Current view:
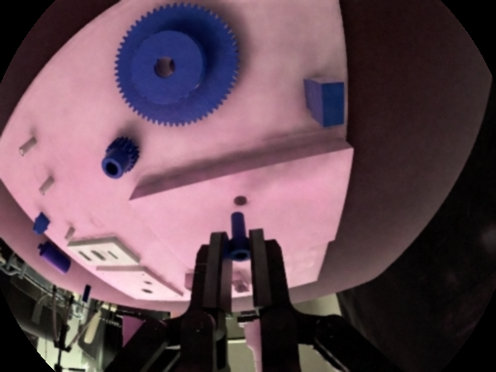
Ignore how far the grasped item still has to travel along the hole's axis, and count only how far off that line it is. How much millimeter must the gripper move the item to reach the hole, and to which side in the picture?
3 mm to the right

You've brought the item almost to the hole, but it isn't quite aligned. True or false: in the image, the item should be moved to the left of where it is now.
False

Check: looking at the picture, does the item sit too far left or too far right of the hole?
Too far left
